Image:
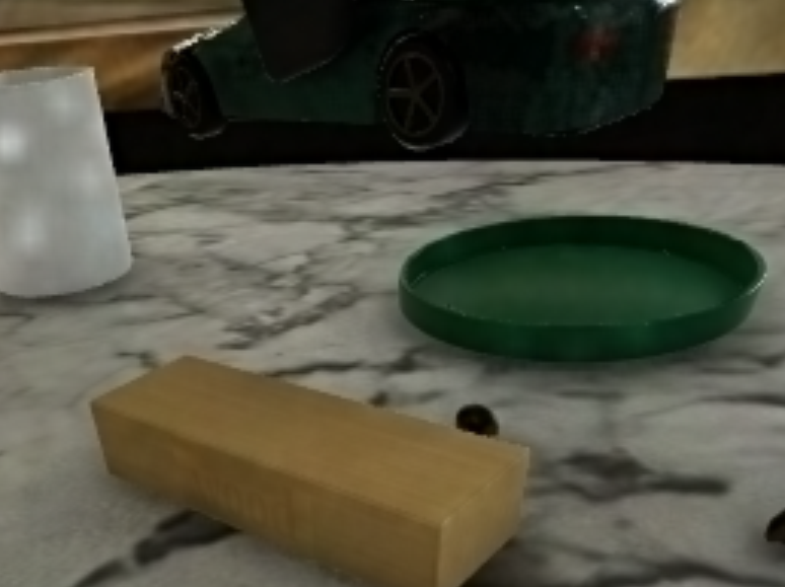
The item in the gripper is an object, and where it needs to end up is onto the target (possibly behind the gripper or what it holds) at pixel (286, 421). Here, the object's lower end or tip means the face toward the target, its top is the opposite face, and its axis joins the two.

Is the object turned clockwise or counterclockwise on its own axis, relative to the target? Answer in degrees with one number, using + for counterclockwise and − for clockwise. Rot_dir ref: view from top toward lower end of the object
-6
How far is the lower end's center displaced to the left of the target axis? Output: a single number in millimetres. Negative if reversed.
-11.8
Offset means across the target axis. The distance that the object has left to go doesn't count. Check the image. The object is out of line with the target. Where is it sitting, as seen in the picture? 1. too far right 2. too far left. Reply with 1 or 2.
1
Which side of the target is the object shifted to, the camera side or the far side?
The far side, 11.9 mm.
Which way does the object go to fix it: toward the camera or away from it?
Toward the camera, 11.9 mm.
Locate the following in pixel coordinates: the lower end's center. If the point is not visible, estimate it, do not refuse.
(351, 125)
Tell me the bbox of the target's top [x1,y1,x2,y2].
[84, 351, 535, 528]
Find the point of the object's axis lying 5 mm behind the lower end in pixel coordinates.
(350, 78)
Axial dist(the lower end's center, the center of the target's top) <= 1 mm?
No
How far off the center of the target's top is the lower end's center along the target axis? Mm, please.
36.2 mm
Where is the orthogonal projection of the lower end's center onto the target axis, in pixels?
(263, 150)
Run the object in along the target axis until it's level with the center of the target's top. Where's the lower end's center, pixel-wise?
(355, 386)
